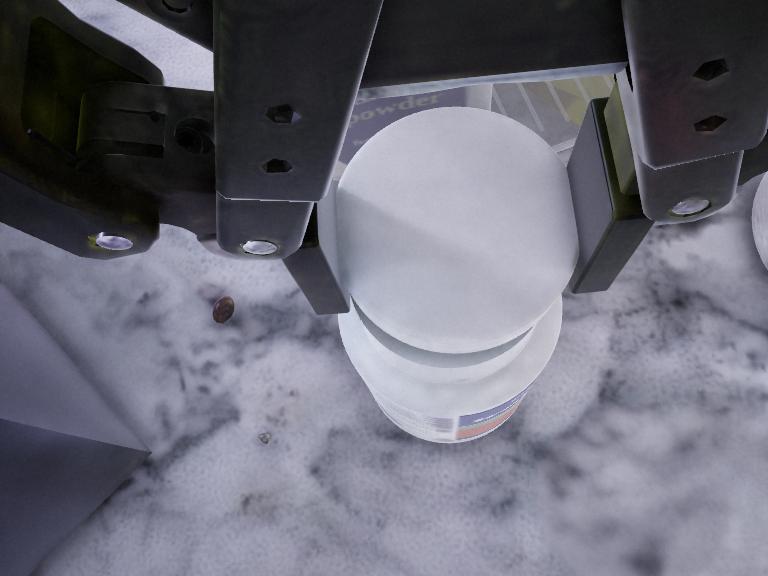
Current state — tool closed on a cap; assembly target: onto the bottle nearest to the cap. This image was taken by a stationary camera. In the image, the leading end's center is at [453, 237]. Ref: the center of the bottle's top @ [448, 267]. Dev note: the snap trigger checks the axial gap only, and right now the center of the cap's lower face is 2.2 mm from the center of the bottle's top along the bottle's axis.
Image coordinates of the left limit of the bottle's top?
[346, 266]

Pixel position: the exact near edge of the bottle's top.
[447, 368]

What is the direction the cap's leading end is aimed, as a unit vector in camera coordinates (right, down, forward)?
[0.06, 0.26, 0.96]

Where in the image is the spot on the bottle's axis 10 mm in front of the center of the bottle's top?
[447, 249]

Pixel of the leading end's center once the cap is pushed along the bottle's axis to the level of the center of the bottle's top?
[453, 241]

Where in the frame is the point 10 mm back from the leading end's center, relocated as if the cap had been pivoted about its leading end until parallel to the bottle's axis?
[453, 217]

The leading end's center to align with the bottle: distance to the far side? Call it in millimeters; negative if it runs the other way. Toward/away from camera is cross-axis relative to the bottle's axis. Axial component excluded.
-5.5

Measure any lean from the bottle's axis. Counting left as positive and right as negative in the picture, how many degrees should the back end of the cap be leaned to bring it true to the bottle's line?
2°

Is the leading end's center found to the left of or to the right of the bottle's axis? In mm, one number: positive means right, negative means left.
1.0

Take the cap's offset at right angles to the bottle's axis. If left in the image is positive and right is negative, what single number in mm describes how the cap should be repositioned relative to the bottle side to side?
+1.0 mm

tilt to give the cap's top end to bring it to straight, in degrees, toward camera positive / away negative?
-3°

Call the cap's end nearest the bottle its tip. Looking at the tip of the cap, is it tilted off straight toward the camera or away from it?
Away
